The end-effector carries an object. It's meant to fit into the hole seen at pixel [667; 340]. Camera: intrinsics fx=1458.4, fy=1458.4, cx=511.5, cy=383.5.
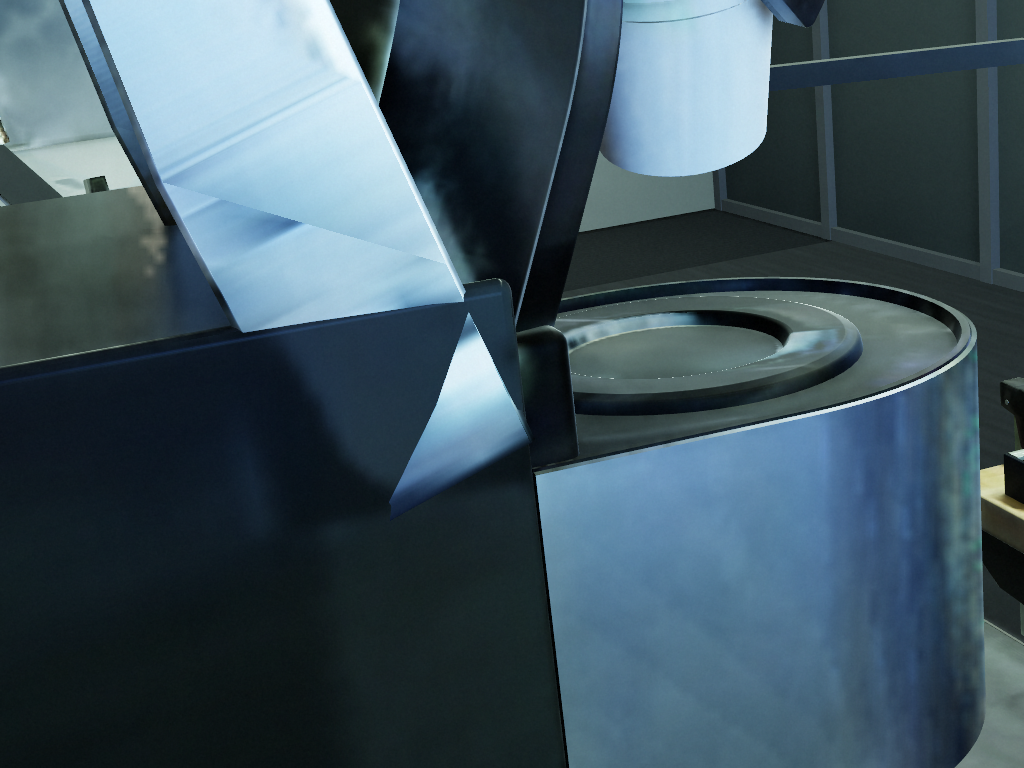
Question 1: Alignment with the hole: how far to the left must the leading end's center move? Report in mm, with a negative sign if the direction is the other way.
7
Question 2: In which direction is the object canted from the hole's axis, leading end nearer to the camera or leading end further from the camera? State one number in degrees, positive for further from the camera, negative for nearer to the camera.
21
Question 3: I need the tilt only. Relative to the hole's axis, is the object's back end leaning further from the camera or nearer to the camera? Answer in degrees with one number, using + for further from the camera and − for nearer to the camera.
-21
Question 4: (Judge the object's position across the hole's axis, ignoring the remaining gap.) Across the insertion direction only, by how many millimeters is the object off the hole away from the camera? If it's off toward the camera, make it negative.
+7 mm
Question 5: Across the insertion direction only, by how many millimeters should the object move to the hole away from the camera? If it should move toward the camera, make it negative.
-7 mm
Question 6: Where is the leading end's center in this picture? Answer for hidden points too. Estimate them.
(681, 136)
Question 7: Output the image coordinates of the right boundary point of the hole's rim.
(790, 330)
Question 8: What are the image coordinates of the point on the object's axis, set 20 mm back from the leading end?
(675, 53)
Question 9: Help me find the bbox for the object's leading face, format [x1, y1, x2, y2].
[597, 97, 766, 179]
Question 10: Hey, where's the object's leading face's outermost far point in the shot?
(677, 97)
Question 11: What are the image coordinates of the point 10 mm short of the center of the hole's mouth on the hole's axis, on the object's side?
(663, 297)
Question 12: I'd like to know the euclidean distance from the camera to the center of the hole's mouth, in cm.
32.9 cm
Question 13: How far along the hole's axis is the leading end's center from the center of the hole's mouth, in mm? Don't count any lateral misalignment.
44 mm
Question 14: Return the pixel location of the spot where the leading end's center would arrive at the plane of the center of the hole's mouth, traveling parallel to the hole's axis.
(696, 329)
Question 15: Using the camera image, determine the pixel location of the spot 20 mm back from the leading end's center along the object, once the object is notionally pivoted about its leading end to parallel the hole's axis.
(674, 44)
